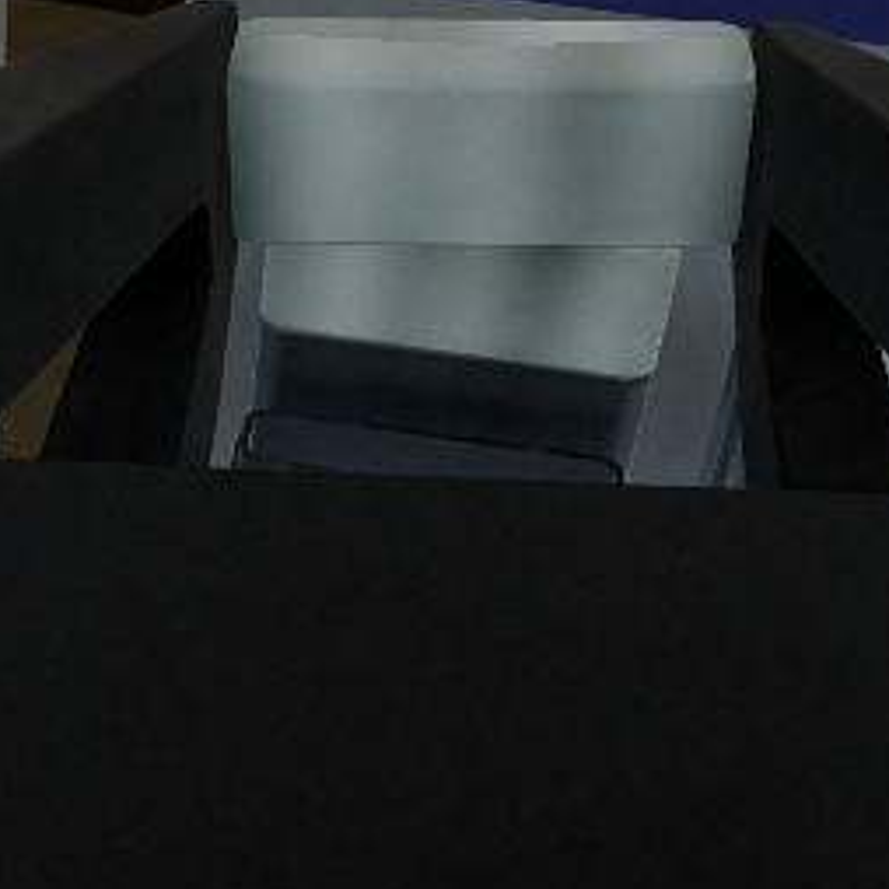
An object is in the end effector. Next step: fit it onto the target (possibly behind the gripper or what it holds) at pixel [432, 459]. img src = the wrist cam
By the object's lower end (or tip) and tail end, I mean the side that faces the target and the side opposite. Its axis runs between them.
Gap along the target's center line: 34 mm
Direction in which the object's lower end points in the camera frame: [-0.01, 0.84, 0.54]
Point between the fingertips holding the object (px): [490, 105]
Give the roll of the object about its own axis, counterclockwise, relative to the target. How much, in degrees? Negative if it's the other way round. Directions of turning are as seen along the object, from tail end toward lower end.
4
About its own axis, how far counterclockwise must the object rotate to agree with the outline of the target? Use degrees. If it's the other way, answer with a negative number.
-4
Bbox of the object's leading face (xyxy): [226, 175, 746, 251]
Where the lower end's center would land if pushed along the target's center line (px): [415, 599]
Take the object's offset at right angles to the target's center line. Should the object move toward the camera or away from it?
away
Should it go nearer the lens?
No
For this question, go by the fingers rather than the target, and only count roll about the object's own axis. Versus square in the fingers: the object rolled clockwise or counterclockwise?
Counterclockwise
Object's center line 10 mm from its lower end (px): [489, 74]
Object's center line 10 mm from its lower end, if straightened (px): [509, 77]
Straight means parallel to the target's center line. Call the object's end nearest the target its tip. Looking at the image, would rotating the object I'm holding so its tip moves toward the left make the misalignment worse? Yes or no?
No
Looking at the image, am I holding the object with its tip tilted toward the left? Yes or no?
No
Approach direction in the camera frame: [-0.13, 0.82, 0.55]
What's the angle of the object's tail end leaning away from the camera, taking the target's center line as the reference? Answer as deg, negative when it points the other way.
0
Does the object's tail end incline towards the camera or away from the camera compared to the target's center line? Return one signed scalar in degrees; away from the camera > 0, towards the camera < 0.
0
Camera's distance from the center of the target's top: 16.3 cm
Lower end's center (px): [485, 212]
